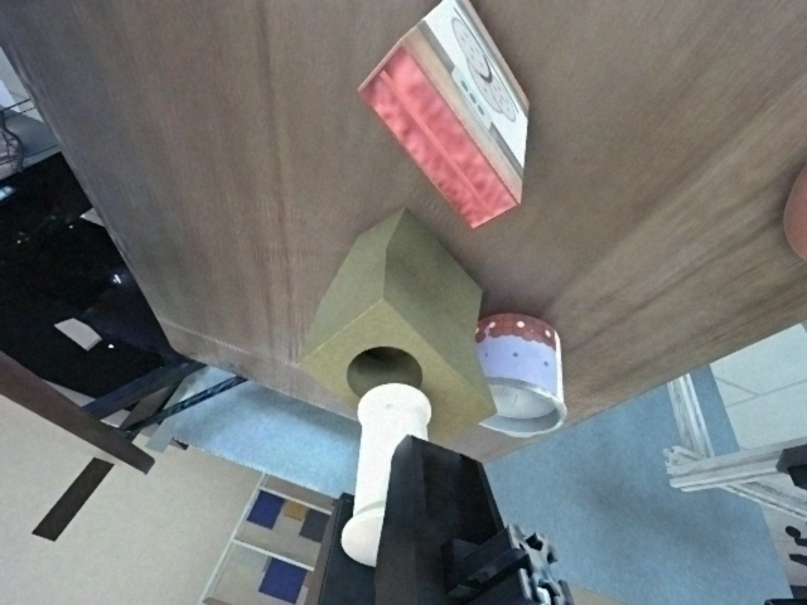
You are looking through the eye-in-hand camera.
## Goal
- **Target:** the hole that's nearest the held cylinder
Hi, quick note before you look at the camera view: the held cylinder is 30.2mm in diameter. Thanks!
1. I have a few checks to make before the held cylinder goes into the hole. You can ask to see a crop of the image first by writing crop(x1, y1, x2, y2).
crop(300, 310, 490, 500)
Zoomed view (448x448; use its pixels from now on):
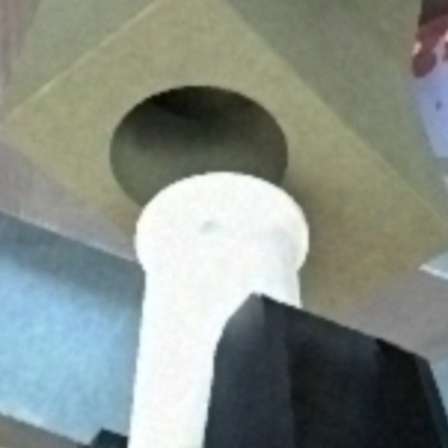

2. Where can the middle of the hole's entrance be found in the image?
[199, 158]

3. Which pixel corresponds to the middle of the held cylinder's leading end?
[222, 236]

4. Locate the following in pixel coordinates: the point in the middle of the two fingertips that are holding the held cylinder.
[231, 397]

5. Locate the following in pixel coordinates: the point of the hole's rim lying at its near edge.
[199, 85]

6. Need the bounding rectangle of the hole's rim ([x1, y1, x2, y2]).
[109, 86, 287, 223]

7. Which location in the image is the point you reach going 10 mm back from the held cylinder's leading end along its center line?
[222, 282]

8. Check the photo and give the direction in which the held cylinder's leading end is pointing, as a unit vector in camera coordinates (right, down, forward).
[-0.02, -0.49, 0.87]

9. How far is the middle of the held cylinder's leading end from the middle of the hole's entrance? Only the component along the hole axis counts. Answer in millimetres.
4.3 mm

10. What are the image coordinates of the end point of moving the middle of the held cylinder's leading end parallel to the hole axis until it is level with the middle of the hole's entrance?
[222, 218]

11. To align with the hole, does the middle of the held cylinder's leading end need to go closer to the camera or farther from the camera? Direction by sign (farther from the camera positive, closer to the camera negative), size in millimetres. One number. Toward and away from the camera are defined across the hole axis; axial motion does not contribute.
-14.1

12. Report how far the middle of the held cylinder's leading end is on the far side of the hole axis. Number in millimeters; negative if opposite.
14.1
